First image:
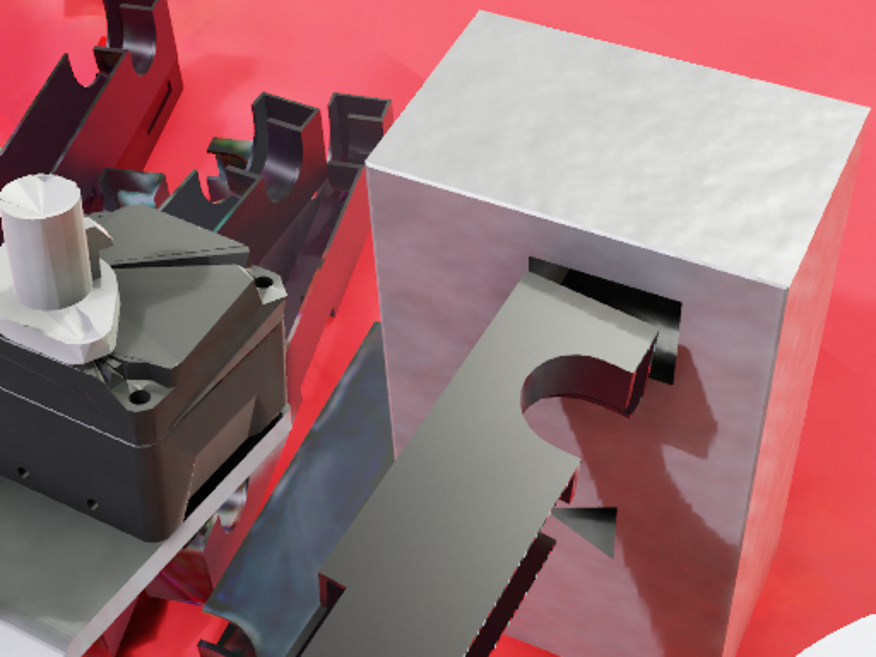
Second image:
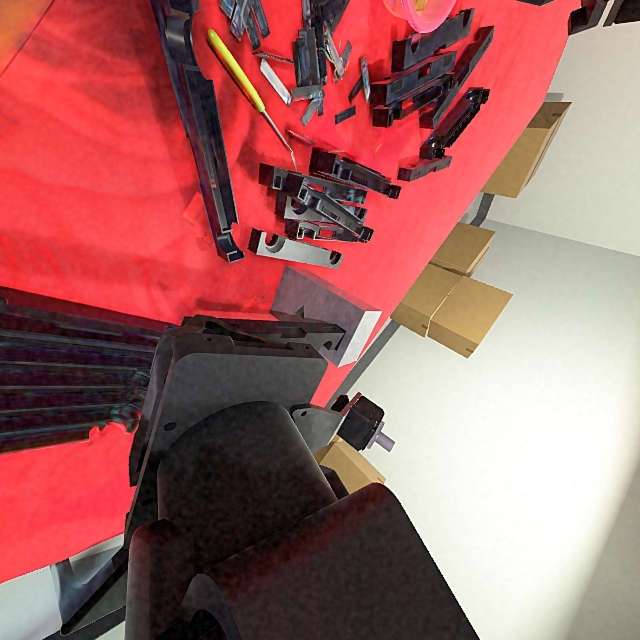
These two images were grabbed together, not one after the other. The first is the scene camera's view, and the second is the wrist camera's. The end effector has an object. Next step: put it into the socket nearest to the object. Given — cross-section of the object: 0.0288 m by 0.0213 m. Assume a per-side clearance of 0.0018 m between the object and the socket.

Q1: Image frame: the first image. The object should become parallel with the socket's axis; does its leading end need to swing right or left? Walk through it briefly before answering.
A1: Leading end at (586,332)
50 mm back along its center line: (468,518)
If it were straight, that would be at (483,519)
The difference has a component of 13.4 px left
At about 5.51 px/mm, that's 13.4 / 5.51 = 2.4 mm
Its rear end leans asin(2.4 / 50) = 3° that way, so its leading end points right
Final answer: Left
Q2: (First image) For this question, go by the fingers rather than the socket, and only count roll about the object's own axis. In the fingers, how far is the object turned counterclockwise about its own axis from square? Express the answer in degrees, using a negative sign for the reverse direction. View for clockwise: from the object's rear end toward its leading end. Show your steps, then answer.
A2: Across its leading end, its midline runs from (523,304) to (652,361)
Square in the fingers, that would run from (522,309) to (652,357)
So it's rolled about 6° clockwise
Final answer: -6
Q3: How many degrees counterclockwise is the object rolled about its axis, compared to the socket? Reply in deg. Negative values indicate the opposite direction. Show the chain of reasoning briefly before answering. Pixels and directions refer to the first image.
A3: Across its leading end, its midline runs from (523,304) to (652,361)
Matched to the socket, that would run from (522,309) to (652,357)
So it's rolled about 6° clockwise
Final answer: -6
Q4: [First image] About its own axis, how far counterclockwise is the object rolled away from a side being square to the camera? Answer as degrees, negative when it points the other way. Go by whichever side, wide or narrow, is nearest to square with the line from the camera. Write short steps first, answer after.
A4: Across its leading end, its midline runs from (523,304) to (652,361)
Square to the camera, that would run from (526,294) to (647,371)
So it's rolled about 14° counterclockwise
Final answer: 14
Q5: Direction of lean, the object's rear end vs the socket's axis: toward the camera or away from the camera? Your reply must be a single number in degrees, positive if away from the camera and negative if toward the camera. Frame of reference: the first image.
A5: 3
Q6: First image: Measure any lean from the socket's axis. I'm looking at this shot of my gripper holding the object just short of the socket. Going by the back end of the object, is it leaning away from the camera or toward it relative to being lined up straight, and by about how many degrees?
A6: Away from the camera, 3°
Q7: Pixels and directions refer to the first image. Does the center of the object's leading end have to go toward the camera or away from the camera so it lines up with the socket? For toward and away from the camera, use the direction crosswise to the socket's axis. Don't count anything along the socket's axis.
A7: Away
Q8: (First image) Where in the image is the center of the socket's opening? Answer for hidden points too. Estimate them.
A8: (601,321)
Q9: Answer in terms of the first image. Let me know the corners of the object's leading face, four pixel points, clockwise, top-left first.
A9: (527,270), (660,328), (644,393), (519,336)
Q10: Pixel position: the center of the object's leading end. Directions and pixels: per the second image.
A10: (333,336)
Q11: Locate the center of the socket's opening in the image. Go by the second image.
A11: (334,336)
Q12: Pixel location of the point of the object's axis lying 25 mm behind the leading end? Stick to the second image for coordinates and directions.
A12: (323,337)
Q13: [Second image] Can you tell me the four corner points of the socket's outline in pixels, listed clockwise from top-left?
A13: (332,321), (346,331), (336,351), (323,341)
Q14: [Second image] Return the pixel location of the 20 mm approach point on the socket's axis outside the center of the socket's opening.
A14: (326,337)
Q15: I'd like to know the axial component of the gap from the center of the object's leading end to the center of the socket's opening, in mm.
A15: 5.3
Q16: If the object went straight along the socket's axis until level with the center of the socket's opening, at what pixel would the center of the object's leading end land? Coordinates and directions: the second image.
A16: (335,336)
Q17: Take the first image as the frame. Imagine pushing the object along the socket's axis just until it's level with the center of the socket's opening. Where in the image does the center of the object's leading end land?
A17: (596,314)
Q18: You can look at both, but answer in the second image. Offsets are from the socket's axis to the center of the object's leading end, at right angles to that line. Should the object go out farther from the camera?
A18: Yes
